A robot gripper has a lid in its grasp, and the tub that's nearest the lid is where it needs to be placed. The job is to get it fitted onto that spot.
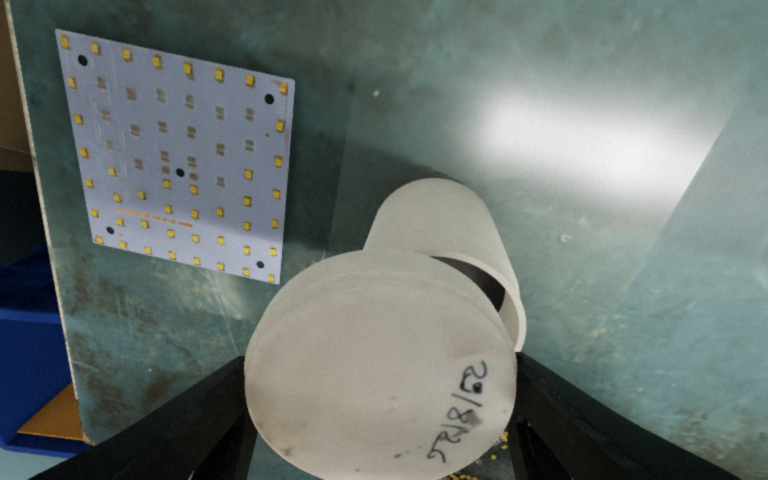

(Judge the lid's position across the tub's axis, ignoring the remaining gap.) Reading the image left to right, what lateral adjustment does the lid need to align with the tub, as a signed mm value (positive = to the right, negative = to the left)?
+13 mm
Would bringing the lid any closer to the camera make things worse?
Yes
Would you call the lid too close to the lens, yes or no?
Yes
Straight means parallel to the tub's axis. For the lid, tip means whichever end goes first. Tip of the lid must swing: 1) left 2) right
2
